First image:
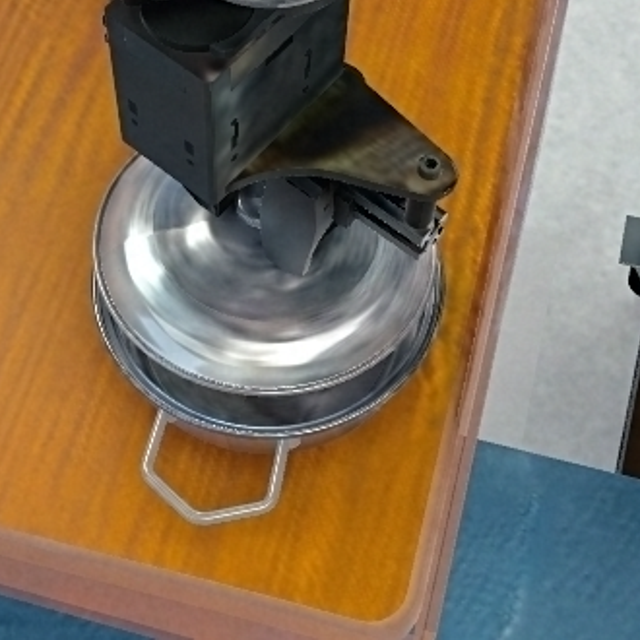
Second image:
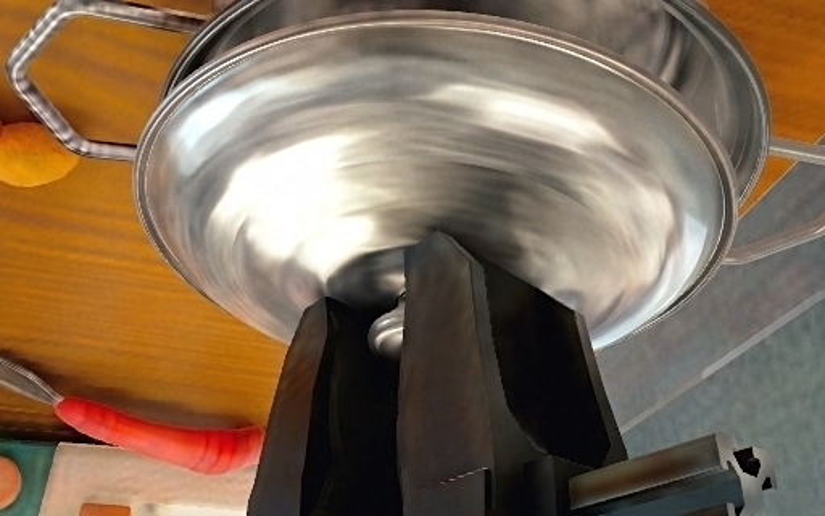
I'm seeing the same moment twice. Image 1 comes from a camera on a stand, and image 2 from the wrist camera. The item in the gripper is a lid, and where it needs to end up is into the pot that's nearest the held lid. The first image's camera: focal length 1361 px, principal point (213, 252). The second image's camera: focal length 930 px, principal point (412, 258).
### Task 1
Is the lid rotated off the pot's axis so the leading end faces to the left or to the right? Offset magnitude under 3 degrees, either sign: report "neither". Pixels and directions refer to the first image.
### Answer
neither
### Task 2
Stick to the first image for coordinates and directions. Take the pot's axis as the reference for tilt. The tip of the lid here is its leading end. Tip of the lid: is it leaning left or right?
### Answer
Left.
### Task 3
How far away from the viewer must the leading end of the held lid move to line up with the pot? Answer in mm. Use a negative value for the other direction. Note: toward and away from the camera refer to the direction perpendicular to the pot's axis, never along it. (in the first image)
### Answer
-4.1
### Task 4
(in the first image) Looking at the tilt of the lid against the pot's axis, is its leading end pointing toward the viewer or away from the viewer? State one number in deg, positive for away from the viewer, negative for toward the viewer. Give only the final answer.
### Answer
-2.2
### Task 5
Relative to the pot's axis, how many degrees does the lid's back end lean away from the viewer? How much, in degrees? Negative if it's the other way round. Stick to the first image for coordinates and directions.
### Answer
2.2
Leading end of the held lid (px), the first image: (267, 246)
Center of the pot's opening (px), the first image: (267, 274)
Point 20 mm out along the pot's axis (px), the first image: (267, 237)
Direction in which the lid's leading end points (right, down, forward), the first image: [0.01, 0.54, 0.84]
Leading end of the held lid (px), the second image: (433, 222)
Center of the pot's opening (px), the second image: (458, 180)
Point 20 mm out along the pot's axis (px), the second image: (458, 283)
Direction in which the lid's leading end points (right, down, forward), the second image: [0.07, -0.84, 0.54]
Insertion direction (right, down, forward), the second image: [0.03, -0.86, 0.52]
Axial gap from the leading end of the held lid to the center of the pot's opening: 8.6 mm
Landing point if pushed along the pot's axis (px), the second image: (434, 180)
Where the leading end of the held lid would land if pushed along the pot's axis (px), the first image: (267, 262)
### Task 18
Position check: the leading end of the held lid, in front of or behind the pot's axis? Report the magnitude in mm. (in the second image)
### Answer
In front, 0.2 mm
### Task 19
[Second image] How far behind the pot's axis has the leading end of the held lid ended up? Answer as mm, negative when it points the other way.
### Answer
-0.2
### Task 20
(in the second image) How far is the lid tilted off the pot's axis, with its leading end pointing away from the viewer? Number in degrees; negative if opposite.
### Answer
1.7
